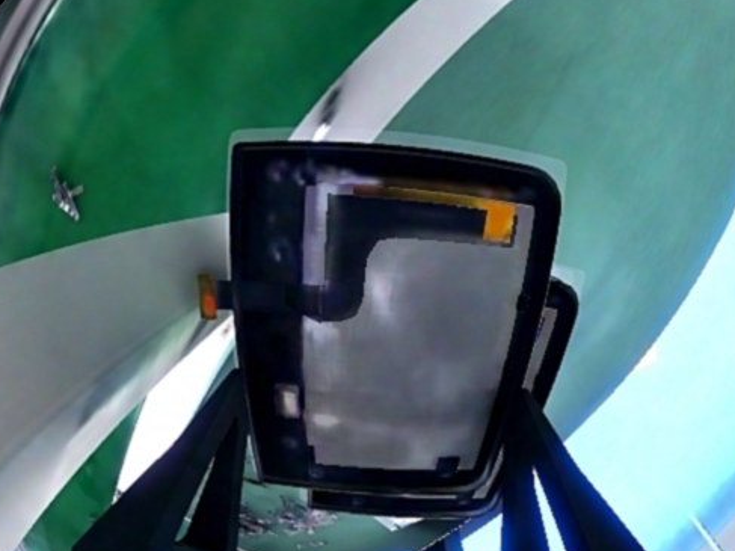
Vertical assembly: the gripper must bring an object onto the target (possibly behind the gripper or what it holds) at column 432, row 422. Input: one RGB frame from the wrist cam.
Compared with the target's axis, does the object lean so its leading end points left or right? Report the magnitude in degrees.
right, 1°

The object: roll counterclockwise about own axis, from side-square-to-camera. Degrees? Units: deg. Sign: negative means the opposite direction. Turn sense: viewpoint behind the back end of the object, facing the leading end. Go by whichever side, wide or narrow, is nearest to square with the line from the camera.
-5

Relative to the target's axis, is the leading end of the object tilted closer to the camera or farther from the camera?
closer

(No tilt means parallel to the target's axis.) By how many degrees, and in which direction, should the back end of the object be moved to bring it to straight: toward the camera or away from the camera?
2°, toward the camera

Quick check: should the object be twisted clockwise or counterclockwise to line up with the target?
clockwise

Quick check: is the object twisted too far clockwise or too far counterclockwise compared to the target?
counterclockwise

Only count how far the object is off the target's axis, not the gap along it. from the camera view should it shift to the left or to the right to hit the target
to the right

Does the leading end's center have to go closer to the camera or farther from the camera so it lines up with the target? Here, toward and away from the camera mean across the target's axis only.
farther

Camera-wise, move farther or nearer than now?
Farther

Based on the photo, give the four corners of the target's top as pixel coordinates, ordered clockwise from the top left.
(324, 240), (586, 286), (490, 517), (306, 508)

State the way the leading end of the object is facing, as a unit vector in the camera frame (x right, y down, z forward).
[-0.01, -0.33, 0.94]

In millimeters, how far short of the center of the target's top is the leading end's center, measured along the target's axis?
5 mm

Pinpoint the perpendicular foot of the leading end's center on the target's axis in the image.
(434, 431)

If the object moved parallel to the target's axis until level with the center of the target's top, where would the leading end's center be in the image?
(383, 344)

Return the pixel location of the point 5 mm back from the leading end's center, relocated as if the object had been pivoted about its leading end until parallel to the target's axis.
(384, 358)

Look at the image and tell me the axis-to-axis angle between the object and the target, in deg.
2°
